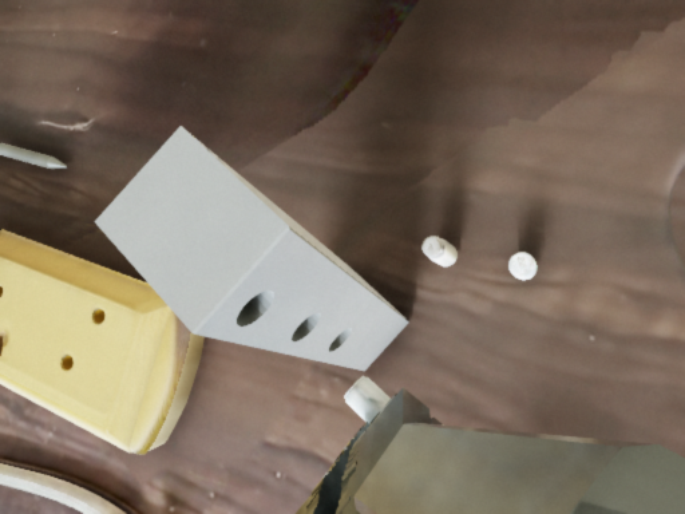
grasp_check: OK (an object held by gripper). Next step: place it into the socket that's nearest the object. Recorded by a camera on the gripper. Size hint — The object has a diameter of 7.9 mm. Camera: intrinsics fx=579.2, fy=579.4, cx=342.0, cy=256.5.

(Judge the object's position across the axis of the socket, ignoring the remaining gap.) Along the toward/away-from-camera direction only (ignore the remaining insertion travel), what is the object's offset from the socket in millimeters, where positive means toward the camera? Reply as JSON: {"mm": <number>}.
{"mm": 10}

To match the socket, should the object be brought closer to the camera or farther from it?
Farther

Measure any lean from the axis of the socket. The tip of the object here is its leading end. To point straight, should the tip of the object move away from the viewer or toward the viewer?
away

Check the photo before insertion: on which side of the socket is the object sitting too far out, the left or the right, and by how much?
The left, 2 mm

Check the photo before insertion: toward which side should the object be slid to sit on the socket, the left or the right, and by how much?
The right, 2 mm
